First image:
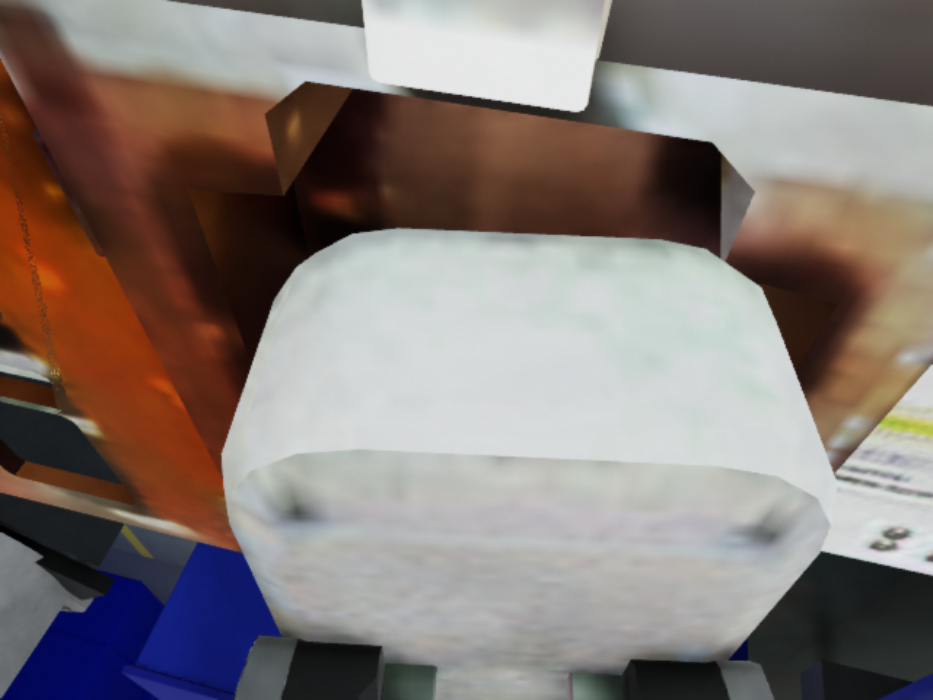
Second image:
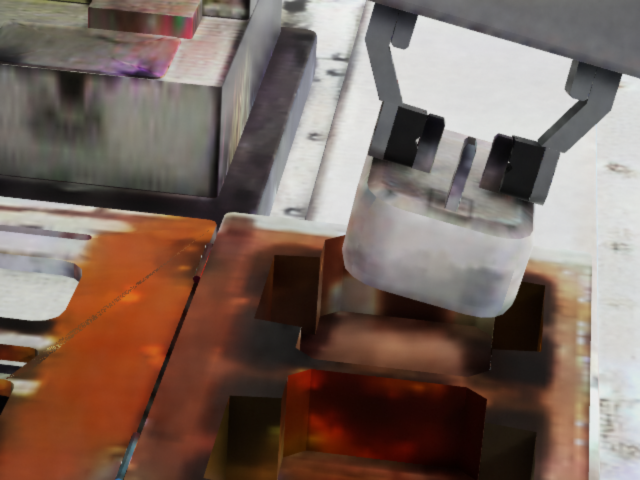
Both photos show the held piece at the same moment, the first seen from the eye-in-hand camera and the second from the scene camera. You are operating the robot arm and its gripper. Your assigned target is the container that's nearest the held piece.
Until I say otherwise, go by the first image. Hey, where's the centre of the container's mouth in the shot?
(487,344)

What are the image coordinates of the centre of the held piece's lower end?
(505,438)

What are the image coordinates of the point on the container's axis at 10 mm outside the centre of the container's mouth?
(473,392)

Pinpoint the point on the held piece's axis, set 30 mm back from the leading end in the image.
(505,650)

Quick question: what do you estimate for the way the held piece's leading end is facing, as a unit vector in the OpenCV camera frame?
[0.04, -0.73, 0.68]

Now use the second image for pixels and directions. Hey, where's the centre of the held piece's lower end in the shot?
(428,256)

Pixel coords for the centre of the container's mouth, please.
(404,301)

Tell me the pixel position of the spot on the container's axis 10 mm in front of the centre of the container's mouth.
(406,274)

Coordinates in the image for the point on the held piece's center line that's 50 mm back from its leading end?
(472,117)

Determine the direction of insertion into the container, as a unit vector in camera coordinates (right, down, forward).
[-0.06, 0.88, 0.47]

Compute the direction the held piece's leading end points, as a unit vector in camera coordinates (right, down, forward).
[-0.26, 0.87, 0.41]

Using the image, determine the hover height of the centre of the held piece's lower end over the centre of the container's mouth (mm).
17.4 mm

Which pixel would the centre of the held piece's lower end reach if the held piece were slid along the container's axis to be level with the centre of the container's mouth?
(424,302)

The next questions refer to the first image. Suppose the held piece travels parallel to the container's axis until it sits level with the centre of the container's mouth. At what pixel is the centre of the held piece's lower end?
(527,348)

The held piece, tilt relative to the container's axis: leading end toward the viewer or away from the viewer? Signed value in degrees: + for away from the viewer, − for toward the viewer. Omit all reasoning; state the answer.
5

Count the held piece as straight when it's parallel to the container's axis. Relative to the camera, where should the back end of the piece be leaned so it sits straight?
Away from the camera

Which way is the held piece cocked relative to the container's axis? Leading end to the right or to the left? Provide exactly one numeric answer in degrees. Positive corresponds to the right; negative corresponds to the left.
-11

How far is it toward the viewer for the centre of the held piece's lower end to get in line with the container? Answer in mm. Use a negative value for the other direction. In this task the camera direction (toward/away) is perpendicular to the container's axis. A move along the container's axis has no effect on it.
-1.4

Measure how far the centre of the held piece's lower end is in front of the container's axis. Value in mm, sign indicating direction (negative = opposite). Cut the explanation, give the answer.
1.4

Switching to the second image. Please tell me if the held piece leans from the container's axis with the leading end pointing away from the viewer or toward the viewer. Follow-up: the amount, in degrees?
Toward, 3°

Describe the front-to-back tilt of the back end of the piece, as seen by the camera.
Leaning away from the camera
